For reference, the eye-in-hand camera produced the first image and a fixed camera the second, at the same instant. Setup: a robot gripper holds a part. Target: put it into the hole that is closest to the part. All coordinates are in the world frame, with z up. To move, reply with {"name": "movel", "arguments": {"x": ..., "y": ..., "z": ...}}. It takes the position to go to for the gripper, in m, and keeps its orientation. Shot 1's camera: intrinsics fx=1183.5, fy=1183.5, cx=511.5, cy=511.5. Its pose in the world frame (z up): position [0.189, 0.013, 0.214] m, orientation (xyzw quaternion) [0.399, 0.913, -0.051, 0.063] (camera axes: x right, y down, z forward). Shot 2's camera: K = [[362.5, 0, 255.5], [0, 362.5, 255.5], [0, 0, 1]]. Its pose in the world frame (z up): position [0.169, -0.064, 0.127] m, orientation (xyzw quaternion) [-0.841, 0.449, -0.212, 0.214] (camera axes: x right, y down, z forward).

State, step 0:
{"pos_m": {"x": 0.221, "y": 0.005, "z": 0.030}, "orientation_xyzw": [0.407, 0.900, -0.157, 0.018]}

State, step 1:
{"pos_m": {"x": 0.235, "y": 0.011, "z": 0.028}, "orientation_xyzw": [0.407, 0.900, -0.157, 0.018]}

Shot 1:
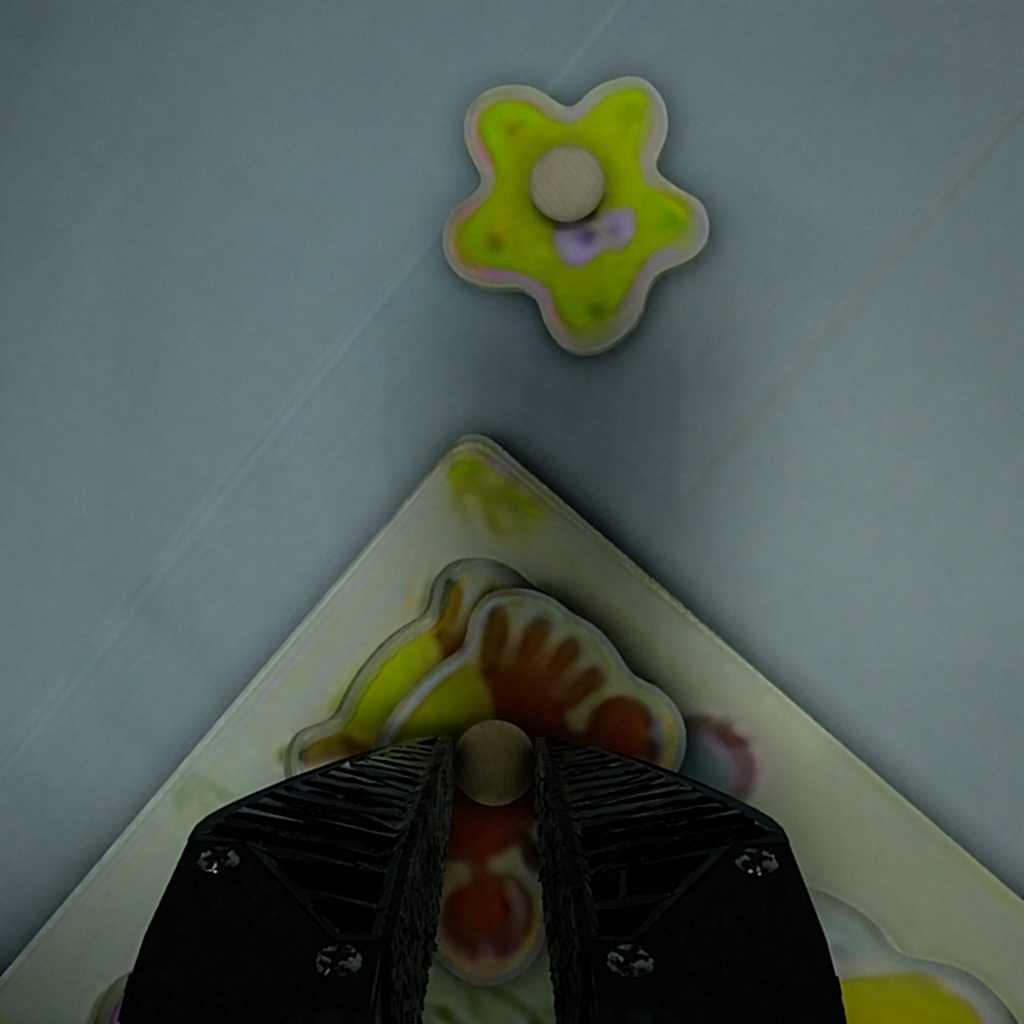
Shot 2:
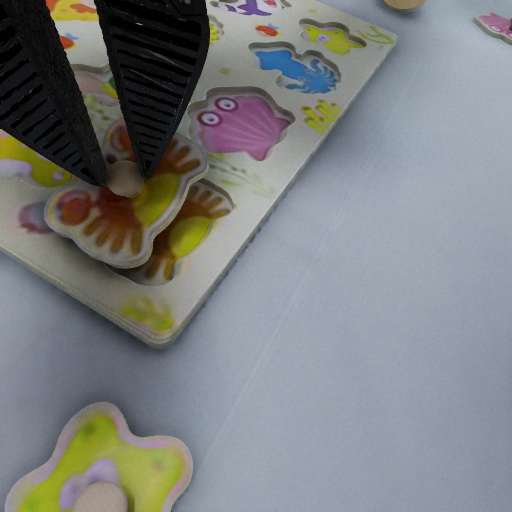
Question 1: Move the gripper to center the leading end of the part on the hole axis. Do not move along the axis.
{"name": "movel", "arguments": {"x": 0.238, "y": 0.001, "z": 0.028}}
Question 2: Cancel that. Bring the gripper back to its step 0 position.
{"name": "movel", "arguments": {"x": 0.221, "y": 0.005, "z": 0.030}}
